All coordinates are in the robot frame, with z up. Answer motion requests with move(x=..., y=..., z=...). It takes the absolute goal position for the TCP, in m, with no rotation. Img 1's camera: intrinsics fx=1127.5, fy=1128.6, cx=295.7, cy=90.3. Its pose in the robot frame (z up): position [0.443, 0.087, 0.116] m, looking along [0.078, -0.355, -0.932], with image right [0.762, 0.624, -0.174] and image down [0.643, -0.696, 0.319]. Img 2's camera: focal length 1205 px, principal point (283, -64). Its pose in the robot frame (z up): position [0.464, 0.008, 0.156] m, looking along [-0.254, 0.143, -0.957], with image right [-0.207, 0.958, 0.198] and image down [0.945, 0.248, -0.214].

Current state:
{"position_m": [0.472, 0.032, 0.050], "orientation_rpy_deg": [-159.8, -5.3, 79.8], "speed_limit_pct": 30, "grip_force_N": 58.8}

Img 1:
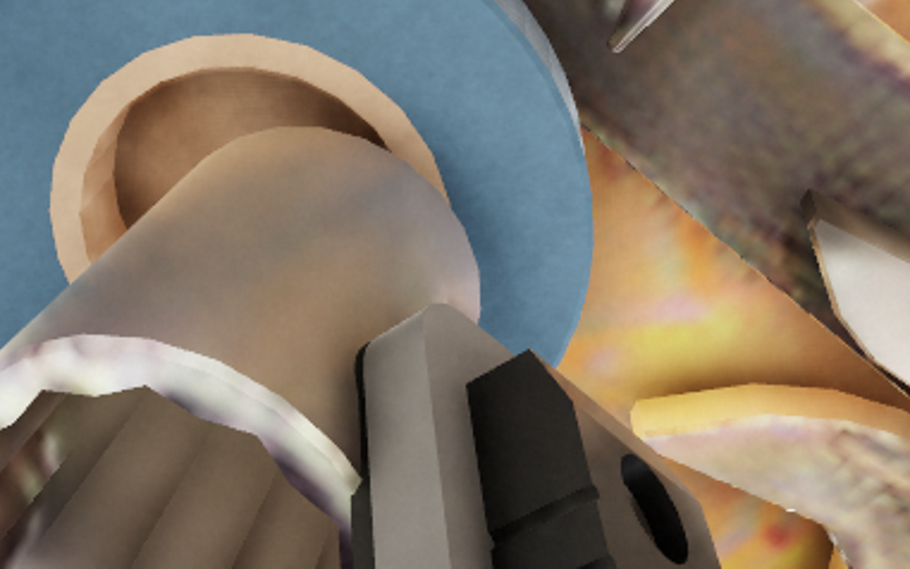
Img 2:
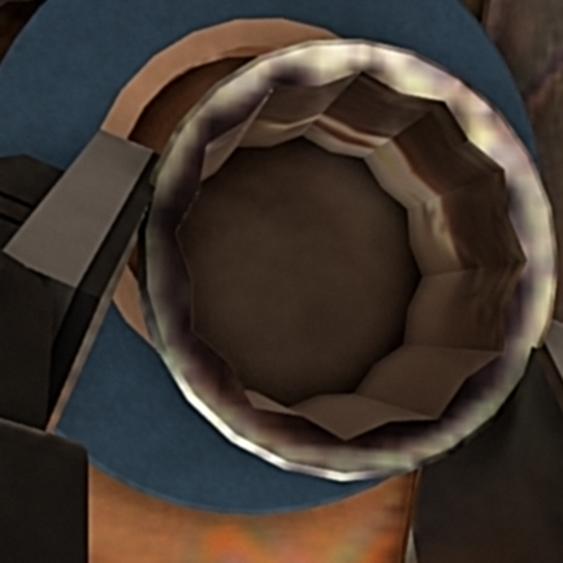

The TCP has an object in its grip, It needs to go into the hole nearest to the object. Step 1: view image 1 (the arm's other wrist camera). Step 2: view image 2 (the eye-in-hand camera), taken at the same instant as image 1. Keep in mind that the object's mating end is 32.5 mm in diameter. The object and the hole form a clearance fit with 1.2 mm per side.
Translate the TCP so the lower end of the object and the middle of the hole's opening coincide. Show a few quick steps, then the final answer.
Now at [0.472, 0.032, 0.050]
Move by [-0.008, -0.003, -0.004]
x: 0.472 - 0.008 = 0.464
y: 0.032 - 0.003 = 0.029
z: 0.050 - 0.004 = 0.046
Answer: move(x=0.464, y=0.029, z=0.046)
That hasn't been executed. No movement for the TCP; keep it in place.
move(x=0.472, y=0.032, z=0.050)
